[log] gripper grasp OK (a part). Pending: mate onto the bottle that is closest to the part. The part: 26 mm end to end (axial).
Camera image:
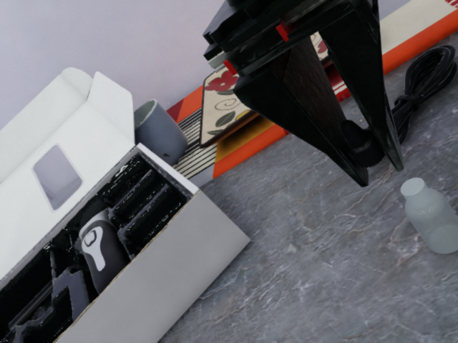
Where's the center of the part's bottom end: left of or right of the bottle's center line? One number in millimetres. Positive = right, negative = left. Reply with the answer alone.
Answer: -7.4
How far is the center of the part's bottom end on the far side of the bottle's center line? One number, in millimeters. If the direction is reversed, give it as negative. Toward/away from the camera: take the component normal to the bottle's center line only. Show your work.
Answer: Lower end at x=370, y=154, bottle at x=412, y=186
Gap along the axis ≈ 23.4 mm
Pushed straight on, it lands at x=392, y=185
Its miss has a component of 10.5 px away from the camera
Scale that way ≈ 1.35 px/mm
Offset = 10.5 / 1.35 = 7.8 mm
Final answer: 7.8
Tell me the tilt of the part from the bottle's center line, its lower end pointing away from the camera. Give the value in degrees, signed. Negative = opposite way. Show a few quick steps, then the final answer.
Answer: Lower end at x=370, y=154
20 mm back along its center line: x=350, y=130
If it were straight, that would be at x=350, y=125
The difference has a component of 4.2 px towards the camera
At about 1.12 px/mm, that's 4.2 / 1.12 = 3.8 mm
Its back end leans asin(3.8 / 20) = 11° that way, so its lower end points away from the camera
Final answer: 11
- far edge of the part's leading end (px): x=364, y=145
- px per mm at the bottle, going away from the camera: 1.4
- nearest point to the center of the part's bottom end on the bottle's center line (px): x=390, y=153
